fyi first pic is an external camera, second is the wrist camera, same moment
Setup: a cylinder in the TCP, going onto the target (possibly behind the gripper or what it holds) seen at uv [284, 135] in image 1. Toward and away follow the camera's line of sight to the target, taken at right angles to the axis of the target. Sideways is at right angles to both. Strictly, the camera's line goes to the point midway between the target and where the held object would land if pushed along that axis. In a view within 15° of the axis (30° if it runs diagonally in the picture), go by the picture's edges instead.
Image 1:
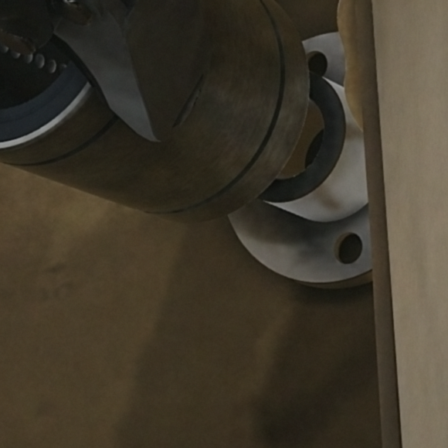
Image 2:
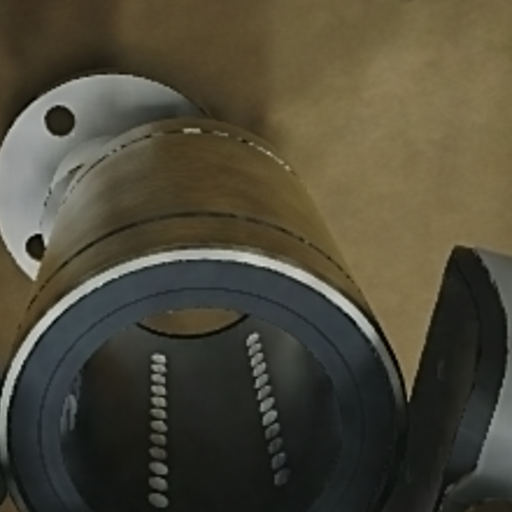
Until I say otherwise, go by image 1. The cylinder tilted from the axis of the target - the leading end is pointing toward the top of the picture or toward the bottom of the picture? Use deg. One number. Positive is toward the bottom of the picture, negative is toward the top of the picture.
-0.7

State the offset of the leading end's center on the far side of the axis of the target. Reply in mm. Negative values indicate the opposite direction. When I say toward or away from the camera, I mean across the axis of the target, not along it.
+15

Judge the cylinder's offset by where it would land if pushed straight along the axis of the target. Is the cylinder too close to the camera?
No.
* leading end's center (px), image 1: [202, 101]
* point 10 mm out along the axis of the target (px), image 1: [259, 123]
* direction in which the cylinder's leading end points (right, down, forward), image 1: [0.50, 0.16, 0.85]
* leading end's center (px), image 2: [186, 249]
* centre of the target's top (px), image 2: [110, 228]
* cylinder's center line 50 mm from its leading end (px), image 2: [195, 367]
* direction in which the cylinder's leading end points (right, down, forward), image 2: [0.00, -0.39, 0.92]
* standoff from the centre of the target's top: 10 mm
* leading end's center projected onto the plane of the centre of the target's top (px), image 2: [185, 232]
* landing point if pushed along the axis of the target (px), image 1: [227, 112]

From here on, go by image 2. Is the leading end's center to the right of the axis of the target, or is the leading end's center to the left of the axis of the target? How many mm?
right, 15 mm

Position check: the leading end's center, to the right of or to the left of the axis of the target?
right

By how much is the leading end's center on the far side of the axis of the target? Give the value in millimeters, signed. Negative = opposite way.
0

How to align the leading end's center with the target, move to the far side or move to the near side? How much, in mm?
0 mm
